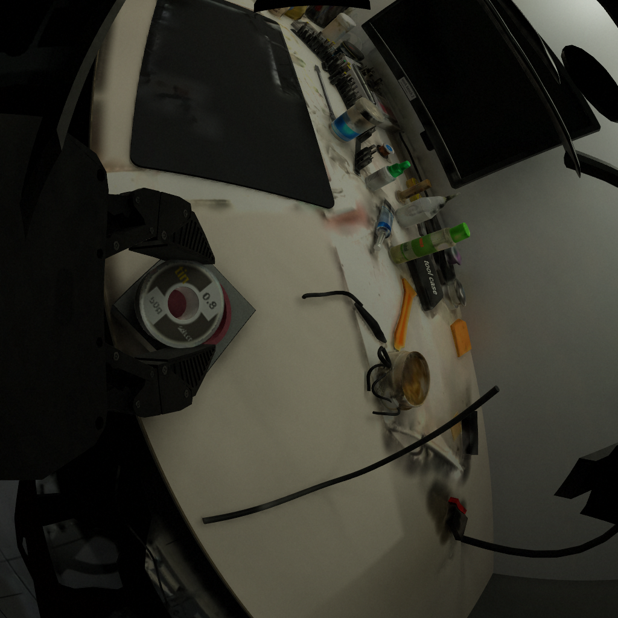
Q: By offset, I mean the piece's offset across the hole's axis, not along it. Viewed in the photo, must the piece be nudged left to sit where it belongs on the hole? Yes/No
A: No
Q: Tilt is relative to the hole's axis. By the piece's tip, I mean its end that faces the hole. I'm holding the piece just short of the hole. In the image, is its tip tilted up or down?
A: Up
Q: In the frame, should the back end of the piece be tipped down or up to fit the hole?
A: up
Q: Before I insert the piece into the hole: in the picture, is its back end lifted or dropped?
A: Dropped
